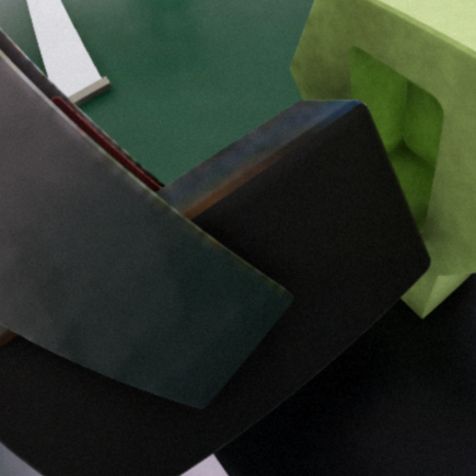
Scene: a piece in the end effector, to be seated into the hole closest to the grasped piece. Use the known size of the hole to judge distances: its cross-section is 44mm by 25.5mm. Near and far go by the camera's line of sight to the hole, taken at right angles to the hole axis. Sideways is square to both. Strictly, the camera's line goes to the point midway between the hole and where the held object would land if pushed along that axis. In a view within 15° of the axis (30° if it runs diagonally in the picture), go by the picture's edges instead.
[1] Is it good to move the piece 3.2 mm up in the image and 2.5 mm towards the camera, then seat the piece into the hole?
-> Not yet. Tilt the piece's rear end 4° up in the image and 3° away from the camera, pivoting on its leading end. Turn it 31° clockwise, as seen from its rear end. Then make that move, and guide it straight in.
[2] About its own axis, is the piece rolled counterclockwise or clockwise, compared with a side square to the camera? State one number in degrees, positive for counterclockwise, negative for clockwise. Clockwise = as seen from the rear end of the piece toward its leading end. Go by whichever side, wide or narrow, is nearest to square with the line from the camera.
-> -31
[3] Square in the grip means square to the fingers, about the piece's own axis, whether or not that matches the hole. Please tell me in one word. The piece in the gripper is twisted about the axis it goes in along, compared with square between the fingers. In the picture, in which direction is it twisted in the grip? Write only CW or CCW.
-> CCW
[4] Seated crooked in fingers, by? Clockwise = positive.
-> -8°
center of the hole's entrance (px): x=390, y=149
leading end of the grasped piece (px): x=370, y=181
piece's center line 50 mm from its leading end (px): x=177, y=328
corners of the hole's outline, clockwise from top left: x=348, y=41, x=445, y=103, x=422, y=237, x=355, y=177
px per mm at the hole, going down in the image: 4.6
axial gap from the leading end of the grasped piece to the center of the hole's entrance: 7.0 mm
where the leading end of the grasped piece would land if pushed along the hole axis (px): x=394, y=164
